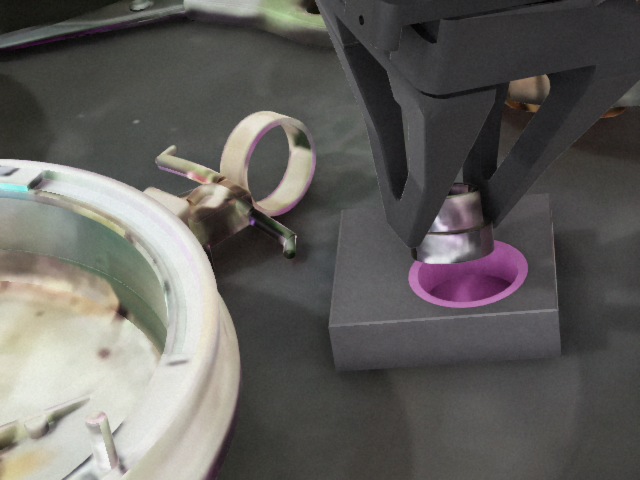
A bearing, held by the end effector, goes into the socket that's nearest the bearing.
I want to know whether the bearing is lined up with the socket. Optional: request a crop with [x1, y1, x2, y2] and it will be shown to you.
[340, 140, 560, 360]
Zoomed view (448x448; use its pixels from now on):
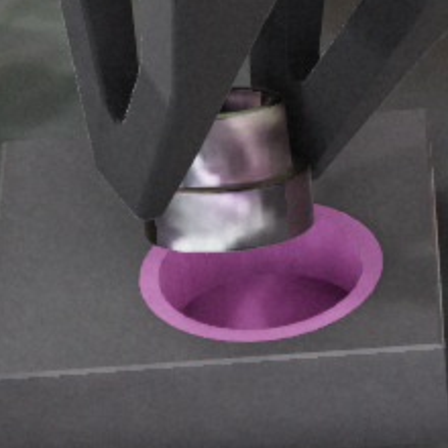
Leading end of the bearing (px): (229, 229)
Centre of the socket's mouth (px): (260, 268)
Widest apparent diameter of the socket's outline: 206 px
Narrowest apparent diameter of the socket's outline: 118 px
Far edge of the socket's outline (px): (253, 211)
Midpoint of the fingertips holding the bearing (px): (206, 175)
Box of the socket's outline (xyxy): [158, 210, 363, 330]
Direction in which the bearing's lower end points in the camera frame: [0.10, 0.96, 0.25]
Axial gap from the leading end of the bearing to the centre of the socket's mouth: 6.2 mm
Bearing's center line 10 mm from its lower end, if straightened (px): (222, 172)
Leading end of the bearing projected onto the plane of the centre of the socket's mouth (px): (233, 265)
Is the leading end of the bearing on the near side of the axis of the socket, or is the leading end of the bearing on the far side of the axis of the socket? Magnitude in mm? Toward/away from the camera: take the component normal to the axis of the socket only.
Far side, 1.7 mm
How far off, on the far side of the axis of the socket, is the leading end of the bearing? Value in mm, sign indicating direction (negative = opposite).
1.7
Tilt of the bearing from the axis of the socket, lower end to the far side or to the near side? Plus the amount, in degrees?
Near side, 19 deg
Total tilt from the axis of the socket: 19 deg
